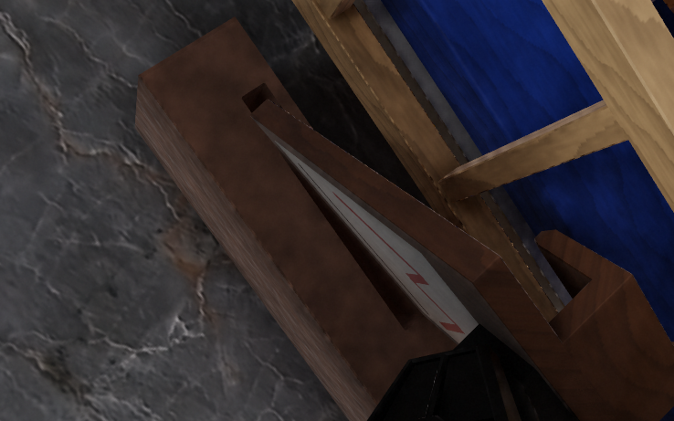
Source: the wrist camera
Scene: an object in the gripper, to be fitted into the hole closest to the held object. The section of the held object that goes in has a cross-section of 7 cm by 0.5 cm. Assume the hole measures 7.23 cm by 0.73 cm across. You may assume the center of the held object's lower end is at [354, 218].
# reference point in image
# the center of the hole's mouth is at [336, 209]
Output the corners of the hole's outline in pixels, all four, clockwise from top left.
[240, 97], [264, 82], [426, 314], [405, 331]
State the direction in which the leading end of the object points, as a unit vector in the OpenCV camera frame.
[-0.48, -0.41, 0.78]
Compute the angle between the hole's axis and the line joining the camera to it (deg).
16°
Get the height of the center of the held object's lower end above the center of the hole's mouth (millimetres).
26.5 mm
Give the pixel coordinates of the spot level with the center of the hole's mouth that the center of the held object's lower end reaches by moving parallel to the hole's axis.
[327, 230]
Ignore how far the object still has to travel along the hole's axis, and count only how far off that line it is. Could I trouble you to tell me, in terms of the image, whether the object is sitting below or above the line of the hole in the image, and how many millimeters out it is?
Below, 5.5 mm
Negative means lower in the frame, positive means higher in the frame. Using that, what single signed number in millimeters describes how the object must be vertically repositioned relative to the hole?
+5.5 mm
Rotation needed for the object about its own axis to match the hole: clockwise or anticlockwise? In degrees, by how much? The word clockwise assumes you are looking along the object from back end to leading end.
clockwise, 11°
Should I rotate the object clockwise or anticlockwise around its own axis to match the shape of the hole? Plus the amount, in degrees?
clockwise, 11°
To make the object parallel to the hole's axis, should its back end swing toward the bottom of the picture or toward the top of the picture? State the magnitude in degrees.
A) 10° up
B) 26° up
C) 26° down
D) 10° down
B
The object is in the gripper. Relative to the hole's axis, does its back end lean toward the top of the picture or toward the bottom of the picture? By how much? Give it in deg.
down, 26°
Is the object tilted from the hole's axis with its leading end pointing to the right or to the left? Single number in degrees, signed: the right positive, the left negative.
-12
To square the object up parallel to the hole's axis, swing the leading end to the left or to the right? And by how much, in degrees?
right, 12°
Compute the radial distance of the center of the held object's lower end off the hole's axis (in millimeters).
6.0 mm
